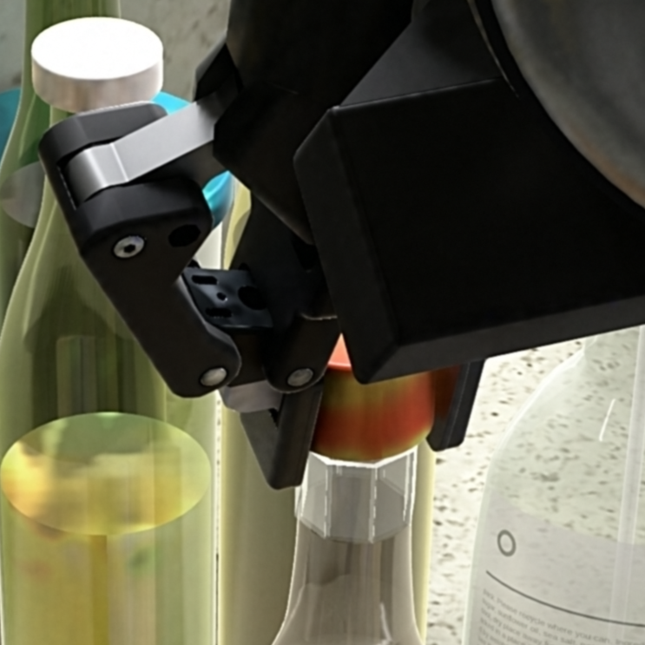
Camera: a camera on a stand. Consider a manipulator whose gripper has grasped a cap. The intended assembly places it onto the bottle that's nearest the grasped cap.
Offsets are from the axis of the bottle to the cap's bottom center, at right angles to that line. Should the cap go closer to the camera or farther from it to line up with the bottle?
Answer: Farther
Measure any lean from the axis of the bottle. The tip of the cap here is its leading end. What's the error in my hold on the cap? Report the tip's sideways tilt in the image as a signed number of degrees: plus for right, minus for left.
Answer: 2°
